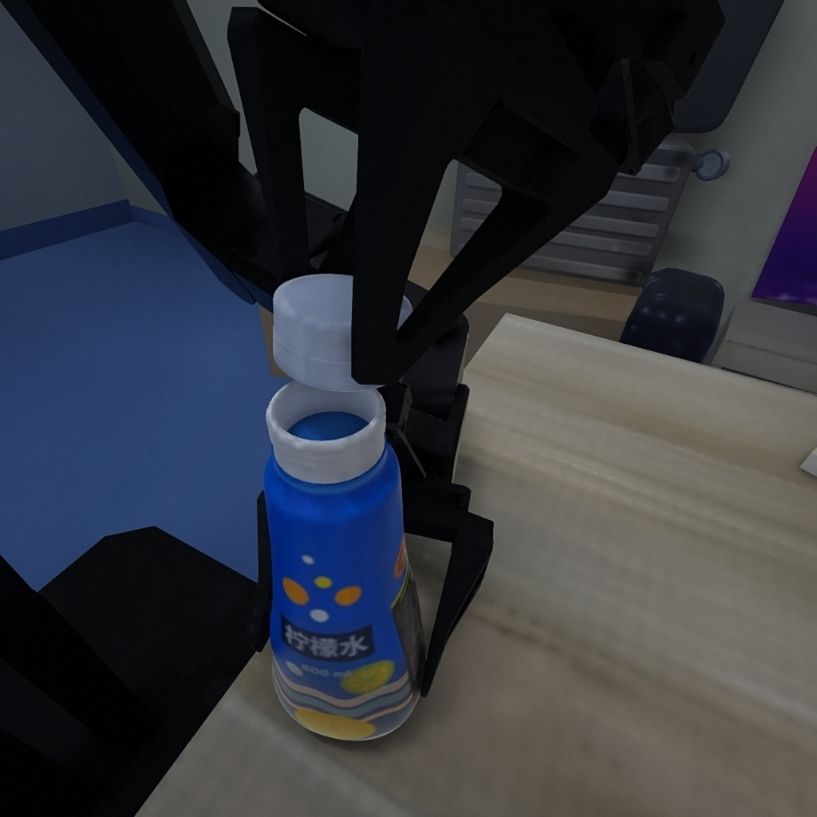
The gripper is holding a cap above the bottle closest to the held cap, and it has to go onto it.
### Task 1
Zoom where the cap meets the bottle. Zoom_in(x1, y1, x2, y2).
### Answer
zoom_in(180, 210, 460, 490)
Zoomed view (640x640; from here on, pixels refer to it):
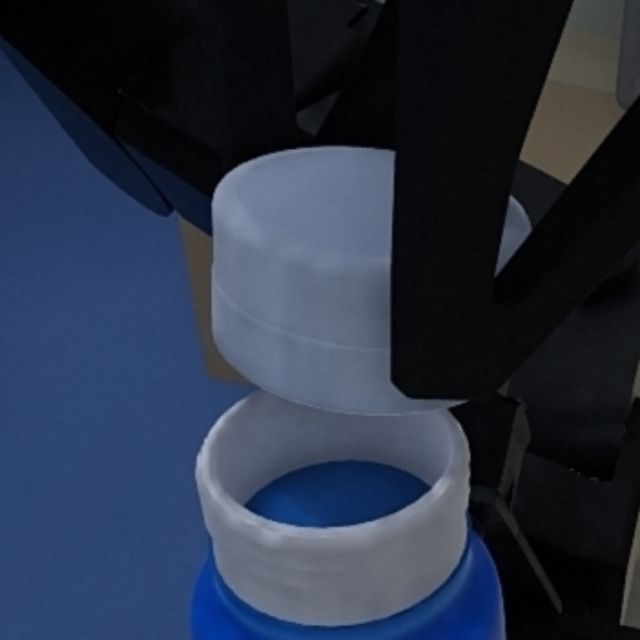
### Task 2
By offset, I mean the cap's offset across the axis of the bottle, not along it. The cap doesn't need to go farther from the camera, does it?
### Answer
No, it doesn't.
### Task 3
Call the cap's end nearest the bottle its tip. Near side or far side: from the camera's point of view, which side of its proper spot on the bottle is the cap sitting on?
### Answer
Far side
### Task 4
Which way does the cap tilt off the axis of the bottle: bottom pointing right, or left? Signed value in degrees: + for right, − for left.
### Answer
-7.1
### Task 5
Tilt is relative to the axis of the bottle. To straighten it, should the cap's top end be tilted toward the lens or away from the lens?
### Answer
Toward the lens, 4.2 degrees.
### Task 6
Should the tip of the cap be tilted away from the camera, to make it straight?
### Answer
Yes
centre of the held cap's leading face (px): x=366, y=336
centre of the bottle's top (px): x=334, y=446
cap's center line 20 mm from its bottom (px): x=377, y=199
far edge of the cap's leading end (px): x=358, y=271
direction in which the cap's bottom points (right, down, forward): [-0.15, 0.82, 0.56]
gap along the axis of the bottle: 6.0 mm
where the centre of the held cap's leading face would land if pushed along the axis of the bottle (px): x=369, y=372
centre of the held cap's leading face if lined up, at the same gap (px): x=330, y=410
